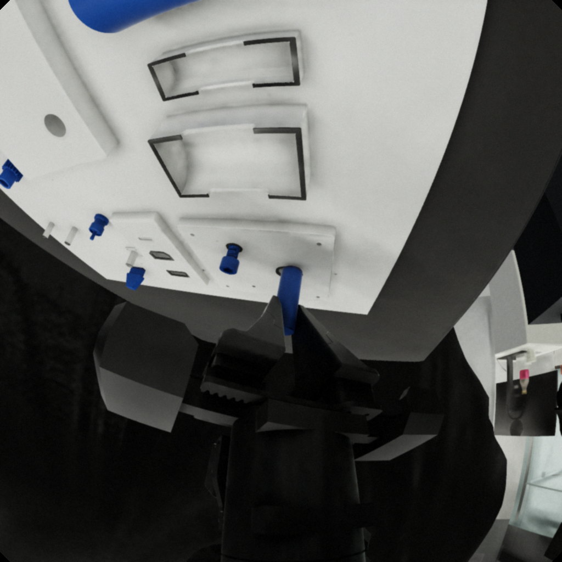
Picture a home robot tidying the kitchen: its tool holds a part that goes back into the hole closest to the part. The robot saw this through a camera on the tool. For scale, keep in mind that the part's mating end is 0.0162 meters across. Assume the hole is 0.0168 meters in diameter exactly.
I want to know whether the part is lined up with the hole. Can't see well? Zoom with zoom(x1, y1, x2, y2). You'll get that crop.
zoom(230, 260, 350, 380)
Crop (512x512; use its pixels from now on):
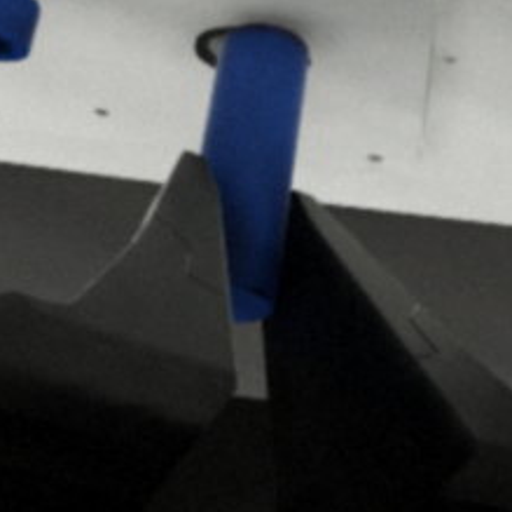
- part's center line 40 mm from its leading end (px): (232, 248)
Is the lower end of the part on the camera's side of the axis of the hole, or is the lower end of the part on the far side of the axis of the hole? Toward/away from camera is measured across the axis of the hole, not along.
camera's side
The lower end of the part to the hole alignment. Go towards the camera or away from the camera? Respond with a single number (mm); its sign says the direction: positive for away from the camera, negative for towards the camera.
+8.3
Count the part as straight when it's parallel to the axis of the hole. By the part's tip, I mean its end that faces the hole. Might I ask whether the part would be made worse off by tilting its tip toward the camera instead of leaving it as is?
No
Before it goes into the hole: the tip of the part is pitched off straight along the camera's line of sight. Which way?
Away from the lens
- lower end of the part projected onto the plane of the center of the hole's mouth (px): (267, 37)
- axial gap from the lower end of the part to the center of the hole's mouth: 2.3 mm
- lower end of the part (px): (265, 48)
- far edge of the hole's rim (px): (249, 73)
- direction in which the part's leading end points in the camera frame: [0.16, -0.82, 0.55]
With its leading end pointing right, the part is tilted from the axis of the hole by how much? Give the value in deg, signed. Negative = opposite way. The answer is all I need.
0
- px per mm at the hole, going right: 5.3
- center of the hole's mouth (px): (252, 54)
